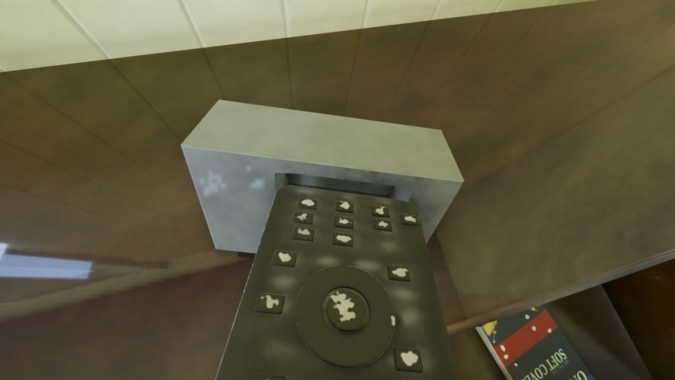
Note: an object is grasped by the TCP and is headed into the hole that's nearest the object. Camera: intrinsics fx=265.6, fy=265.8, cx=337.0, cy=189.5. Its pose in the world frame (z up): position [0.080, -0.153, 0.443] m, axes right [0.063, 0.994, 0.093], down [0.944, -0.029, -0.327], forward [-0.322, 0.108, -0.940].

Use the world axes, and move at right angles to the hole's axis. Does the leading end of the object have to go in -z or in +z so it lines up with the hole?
-z

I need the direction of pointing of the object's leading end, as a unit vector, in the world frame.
[-0.87, 0.15, -0.47]

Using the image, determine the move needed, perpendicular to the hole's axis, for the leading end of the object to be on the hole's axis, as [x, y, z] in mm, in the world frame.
[0.9, -1.7, -2.3]

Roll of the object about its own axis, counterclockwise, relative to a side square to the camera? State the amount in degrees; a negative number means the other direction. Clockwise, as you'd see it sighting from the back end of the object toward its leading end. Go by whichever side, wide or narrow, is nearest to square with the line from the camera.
-7

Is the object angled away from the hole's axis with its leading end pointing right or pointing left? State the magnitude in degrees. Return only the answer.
0 deg

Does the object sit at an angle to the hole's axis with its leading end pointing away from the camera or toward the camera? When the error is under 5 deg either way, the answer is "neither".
neither

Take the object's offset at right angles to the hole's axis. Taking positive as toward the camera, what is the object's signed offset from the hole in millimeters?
+2 mm
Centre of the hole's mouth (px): [340, 202]
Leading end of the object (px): [344, 210]
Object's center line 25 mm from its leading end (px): [342, 260]
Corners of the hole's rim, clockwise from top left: [274, 170], [414, 188], [396, 228], [276, 214]
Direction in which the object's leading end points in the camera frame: [0.05, -0.67, 0.74]

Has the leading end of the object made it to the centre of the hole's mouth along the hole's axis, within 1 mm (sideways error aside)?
No
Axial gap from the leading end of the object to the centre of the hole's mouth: 7 mm
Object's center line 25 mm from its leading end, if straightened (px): [342, 261]
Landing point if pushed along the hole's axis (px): [344, 198]
